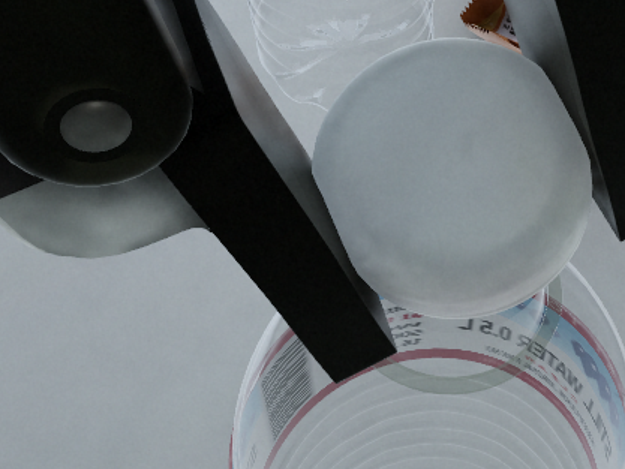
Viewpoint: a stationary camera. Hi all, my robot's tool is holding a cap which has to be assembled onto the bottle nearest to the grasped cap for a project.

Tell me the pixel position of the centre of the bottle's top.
(456, 248)
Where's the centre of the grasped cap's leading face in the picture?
(462, 190)
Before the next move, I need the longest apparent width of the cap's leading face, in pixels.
263
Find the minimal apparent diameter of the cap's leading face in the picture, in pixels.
247
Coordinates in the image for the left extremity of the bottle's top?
(359, 242)
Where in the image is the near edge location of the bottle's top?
(450, 333)
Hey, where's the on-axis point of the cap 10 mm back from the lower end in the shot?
(451, 164)
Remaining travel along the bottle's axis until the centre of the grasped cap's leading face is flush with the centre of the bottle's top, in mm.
12.1 mm
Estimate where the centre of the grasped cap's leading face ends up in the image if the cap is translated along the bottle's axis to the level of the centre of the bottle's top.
(458, 247)
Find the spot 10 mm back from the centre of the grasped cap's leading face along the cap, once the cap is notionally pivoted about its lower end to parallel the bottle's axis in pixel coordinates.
(466, 134)
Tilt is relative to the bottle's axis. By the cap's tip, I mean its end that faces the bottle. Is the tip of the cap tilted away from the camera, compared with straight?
Yes
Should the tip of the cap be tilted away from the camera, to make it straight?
No
